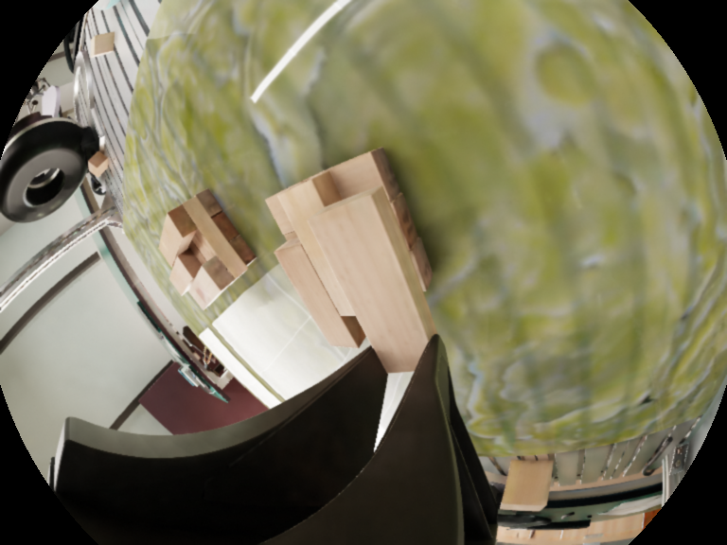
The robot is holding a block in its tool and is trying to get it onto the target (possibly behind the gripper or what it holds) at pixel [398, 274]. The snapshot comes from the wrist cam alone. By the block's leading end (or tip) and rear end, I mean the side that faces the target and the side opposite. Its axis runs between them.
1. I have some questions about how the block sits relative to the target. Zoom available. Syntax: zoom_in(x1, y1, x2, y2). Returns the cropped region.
zoom_in(270, 130, 550, 410)
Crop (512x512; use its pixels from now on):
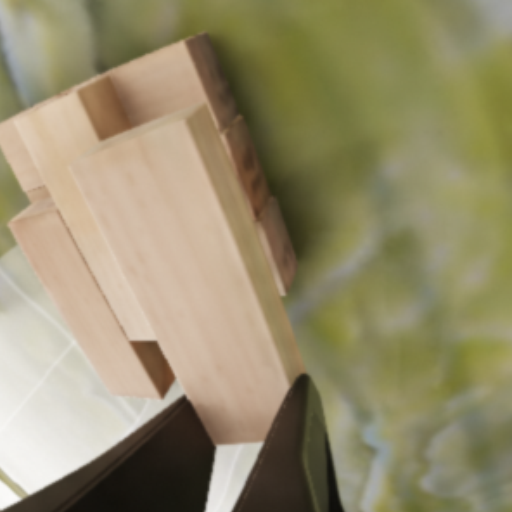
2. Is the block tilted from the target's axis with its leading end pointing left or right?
left
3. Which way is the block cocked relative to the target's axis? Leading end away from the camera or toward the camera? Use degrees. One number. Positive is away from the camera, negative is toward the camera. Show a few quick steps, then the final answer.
If it were straight, the block would be seen about 43° from end-on
It's seen about 35° from end-on
Its rear end leans 43 - 35 = 8° toward the camera, so its leading end points away from the camera
So: 8
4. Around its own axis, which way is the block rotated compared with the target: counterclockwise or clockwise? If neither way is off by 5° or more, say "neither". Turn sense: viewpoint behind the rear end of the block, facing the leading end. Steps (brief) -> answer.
Across its leading end, its midline runs from [171, 290] to [271, 269]
Matched to the target, that would run from [170, 289] to [272, 270]
So it's rolled about 2° counterclockwise
So: neither
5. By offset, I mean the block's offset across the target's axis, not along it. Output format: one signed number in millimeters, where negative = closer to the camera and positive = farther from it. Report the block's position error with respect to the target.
-14.7
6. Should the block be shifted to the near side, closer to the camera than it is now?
No
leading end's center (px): [219, 280]
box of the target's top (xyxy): [180, 219, 288, 302]
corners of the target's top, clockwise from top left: [180, 232], [262, 219], [288, 297], [210, 302]
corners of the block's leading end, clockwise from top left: [100, 141], [206, 100], [313, 393], [225, 404]
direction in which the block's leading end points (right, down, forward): [0.29, -0.50, 0.82]
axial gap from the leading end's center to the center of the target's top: 24.7 mm
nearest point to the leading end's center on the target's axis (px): [200, 321]
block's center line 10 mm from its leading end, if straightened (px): [202, 308]
